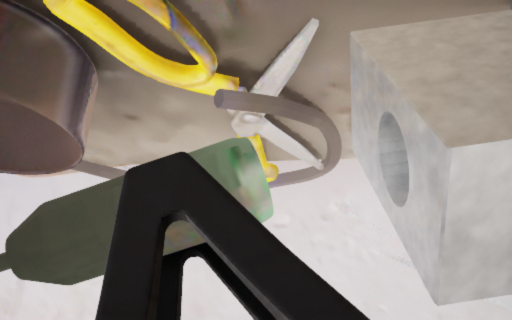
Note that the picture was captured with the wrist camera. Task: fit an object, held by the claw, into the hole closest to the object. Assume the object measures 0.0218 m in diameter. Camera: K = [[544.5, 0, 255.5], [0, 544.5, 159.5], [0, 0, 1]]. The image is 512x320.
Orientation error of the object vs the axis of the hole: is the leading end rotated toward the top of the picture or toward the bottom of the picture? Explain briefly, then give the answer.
Leading end at (260, 176)
50 mm back along its center line: (55, 244)
If it were straight, that would be at (52, 206)
The difference has a component of 37.6 px toward the bottom of the picture
At about 4.28 px/mm, that's 37.6 / 4.28 = 8.8 mm
Its back end leans asin(8.8 / 50) = 10° that way, so its leading end points toward the top of the picture
Answer: up
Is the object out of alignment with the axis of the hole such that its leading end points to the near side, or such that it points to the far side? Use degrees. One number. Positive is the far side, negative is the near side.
+5
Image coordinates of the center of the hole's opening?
(392, 159)
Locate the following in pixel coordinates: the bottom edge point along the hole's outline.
(399, 207)
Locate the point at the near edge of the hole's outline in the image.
(407, 157)
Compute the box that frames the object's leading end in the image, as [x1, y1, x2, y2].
[246, 135, 275, 217]
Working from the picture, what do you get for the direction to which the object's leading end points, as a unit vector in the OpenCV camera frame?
[0.94, -0.31, 0.13]
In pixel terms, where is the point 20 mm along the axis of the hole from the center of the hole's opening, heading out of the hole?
(312, 170)
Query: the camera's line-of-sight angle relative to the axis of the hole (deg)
74
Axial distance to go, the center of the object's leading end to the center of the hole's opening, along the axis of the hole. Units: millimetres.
32.7 mm
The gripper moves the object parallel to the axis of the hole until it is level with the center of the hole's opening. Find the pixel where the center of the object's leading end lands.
(392, 157)
